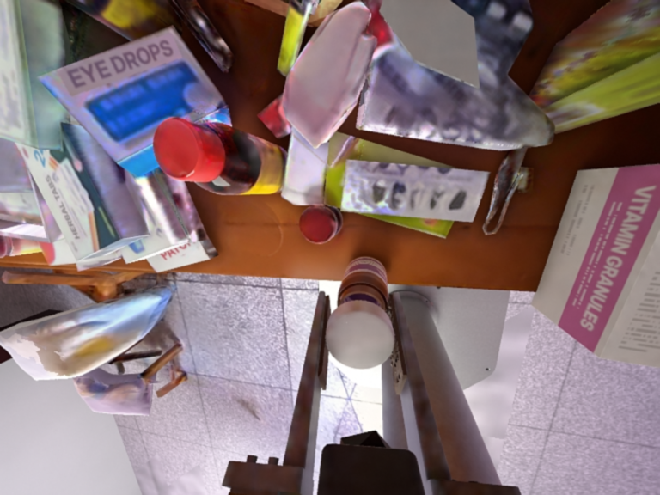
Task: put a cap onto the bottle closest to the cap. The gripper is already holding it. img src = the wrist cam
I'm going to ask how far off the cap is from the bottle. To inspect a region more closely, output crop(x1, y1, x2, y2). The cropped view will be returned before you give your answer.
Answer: crop(300, 260, 420, 380)
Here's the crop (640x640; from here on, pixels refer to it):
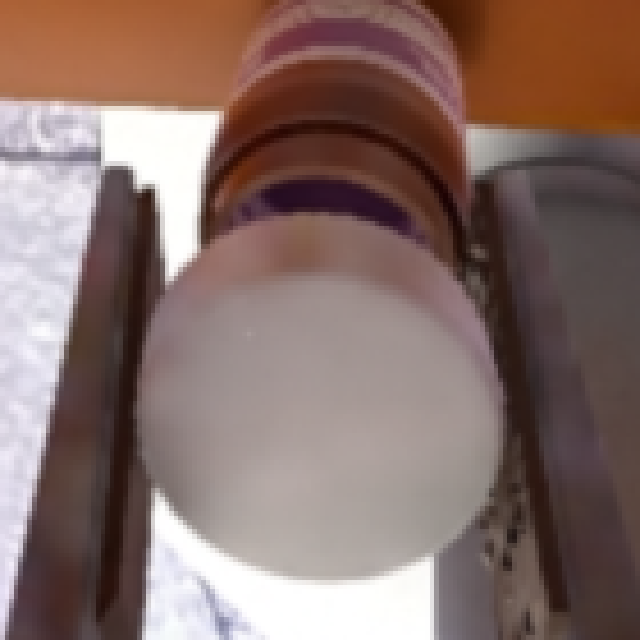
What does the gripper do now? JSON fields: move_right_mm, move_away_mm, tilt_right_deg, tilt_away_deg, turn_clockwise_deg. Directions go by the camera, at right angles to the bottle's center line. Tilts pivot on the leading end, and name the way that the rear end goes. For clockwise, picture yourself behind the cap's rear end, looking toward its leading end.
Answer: {"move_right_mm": -0.2, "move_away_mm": 0.3, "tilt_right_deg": -6, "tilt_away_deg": 1, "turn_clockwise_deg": 0}
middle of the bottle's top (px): (323, 282)
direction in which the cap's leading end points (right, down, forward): [0.09, -0.25, 0.96]
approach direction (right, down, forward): [0.20, -0.26, 0.94]
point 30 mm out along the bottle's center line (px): (302, 449)
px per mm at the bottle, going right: 8.4
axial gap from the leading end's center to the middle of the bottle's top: 17.5 mm
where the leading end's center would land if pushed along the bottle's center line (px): (326, 281)
